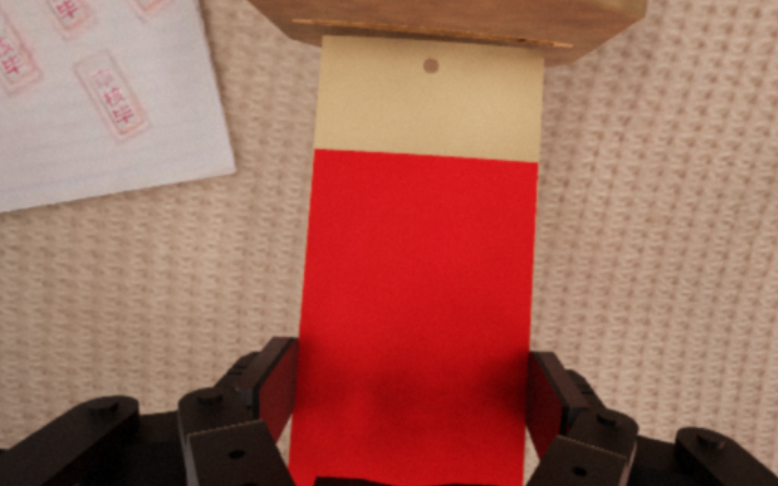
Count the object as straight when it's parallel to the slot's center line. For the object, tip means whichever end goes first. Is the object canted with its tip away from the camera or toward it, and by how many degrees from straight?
Tip away from the camera, 14°
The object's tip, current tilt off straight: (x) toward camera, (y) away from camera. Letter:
y
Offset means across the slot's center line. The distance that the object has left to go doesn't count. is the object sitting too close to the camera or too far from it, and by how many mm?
too far from the camera, 5.5 mm
